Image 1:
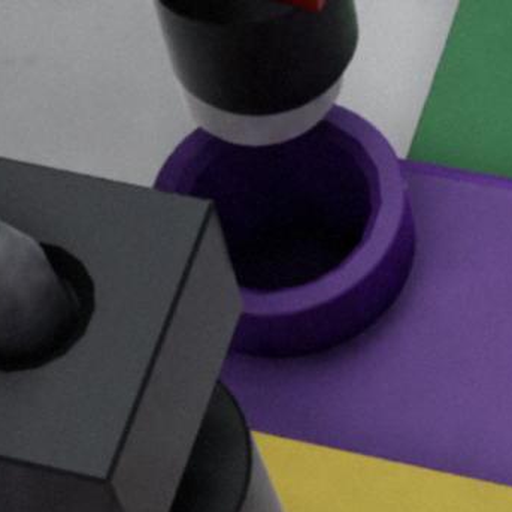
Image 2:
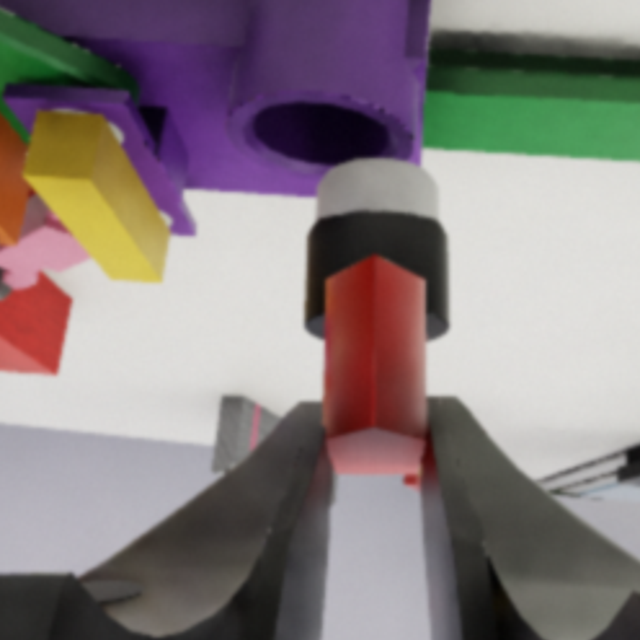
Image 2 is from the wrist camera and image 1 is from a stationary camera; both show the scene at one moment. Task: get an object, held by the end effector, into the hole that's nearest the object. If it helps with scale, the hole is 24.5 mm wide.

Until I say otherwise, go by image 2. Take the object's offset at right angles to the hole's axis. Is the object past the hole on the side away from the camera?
No
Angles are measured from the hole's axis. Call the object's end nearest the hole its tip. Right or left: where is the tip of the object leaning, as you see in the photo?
left
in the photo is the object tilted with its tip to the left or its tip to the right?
left
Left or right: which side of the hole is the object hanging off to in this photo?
right
